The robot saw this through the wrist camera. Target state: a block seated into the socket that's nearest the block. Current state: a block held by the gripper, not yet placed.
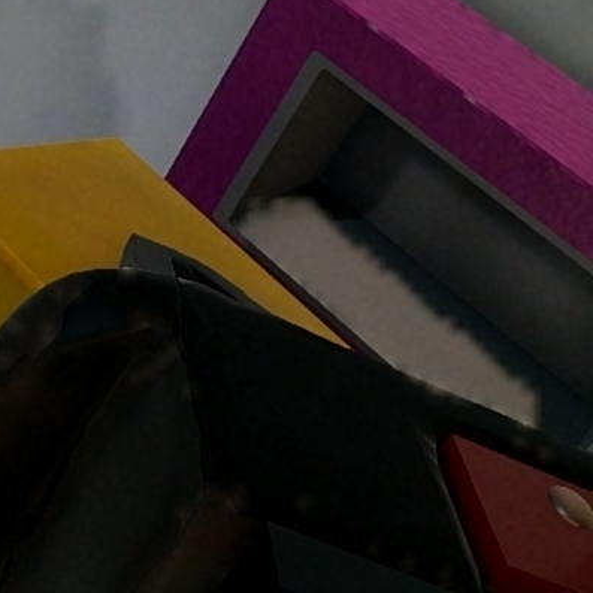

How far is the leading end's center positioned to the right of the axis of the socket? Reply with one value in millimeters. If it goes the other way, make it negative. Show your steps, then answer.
Leading end at [217, 366], socket at [429, 276]
Gap along the axis ≈ 40.3 mm
Pushed straight in, it lands at [348, 282]
Its miss has a component of 81.5 px left
Scale that way ≈ 6.15 px/mm
Offset = 81.5 / 6.15 = 13.3 mm
So: -13.3

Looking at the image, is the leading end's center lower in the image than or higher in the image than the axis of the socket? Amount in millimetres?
lower, 3.8 mm

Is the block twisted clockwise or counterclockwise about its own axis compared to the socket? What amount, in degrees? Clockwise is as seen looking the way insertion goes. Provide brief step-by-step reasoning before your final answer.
Across its leading end, its midline runs from [67, 219] to [398, 544]
Matched to the socket, that would run from [69, 214] to [394, 548]
So it's rolled about 1° counterclockwise
So: counterclockwise, 1 degree

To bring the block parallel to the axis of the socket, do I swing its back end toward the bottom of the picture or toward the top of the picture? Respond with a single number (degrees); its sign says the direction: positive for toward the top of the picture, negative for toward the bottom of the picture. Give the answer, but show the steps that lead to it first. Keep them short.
Leading end at [217, 366]
10 mm back along its center line: [175, 384]
If it were straight, that would be at [175, 393]
The difference has a component of 8.9 px toward the top of the picture
At about 7.39 px/mm, that's 8.9 / 7.39 = 1.2 mm
Its back end leans asin(1.2 / 10) = 7° that way, so its leading end points toward the bottom of the picture
So: -7

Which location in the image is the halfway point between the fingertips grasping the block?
[129, 360]

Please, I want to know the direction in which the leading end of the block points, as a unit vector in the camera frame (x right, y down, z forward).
[0.59, -0.04, 0.80]

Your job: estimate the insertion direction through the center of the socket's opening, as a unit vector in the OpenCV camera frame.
[0.59, -0.16, 0.79]
